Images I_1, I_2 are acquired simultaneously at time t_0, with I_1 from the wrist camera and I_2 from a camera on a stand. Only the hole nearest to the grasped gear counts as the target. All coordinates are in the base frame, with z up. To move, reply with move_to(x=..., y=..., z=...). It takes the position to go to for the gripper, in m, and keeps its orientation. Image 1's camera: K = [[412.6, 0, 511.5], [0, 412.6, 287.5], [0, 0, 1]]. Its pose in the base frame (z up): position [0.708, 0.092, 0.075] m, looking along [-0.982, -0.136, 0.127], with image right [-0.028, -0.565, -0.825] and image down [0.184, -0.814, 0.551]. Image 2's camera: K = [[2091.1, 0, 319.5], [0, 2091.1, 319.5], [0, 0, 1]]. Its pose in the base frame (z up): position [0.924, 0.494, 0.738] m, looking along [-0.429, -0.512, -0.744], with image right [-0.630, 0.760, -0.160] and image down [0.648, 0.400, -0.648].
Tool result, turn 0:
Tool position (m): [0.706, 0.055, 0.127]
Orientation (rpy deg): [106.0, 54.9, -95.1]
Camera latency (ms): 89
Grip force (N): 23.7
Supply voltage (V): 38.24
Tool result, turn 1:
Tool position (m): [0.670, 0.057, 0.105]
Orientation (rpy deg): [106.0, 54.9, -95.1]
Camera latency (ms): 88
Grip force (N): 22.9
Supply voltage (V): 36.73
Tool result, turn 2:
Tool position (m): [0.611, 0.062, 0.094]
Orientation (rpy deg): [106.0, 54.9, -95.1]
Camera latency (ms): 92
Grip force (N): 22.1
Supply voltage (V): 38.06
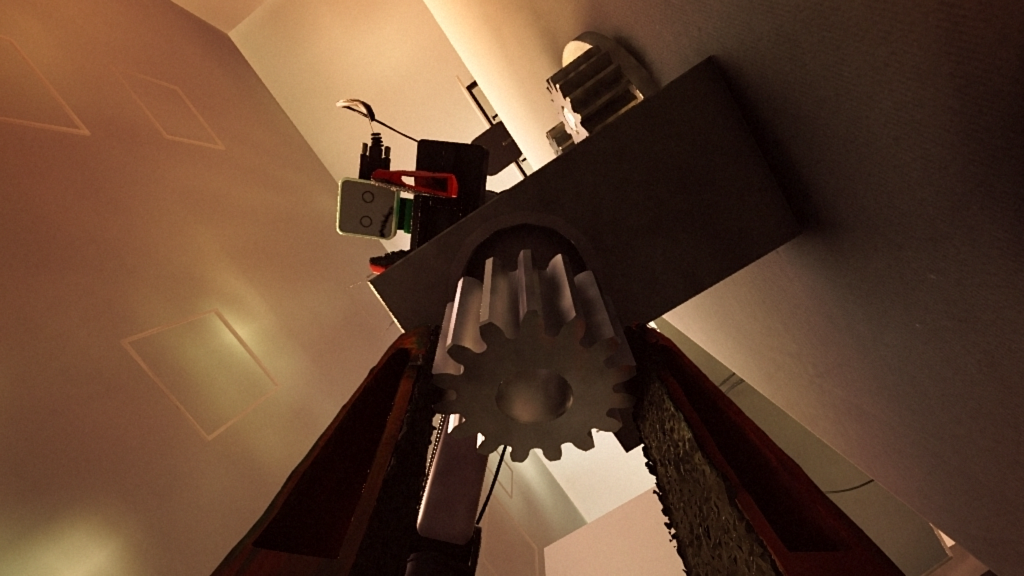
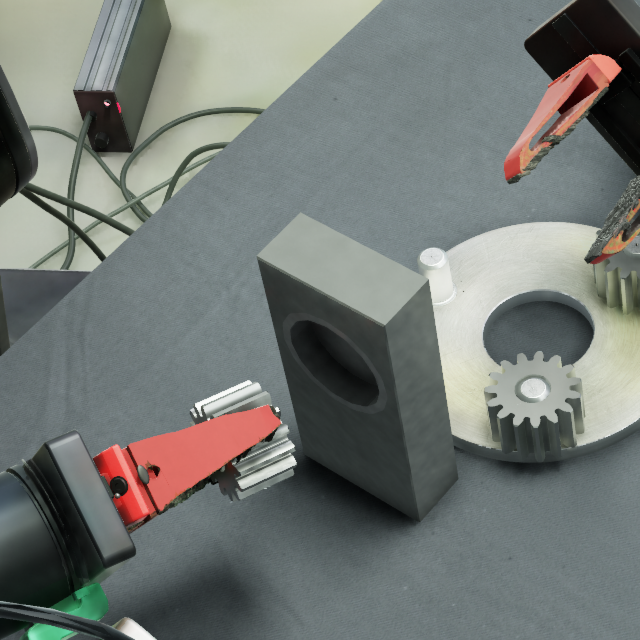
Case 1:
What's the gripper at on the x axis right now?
0.611 m
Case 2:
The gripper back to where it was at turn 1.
move_to(x=0.670, y=0.057, z=0.105)
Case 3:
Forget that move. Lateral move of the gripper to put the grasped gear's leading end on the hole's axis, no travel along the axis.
move_to(x=0.611, y=0.063, z=0.094)
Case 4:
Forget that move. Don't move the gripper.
move_to(x=0.611, y=0.062, z=0.094)
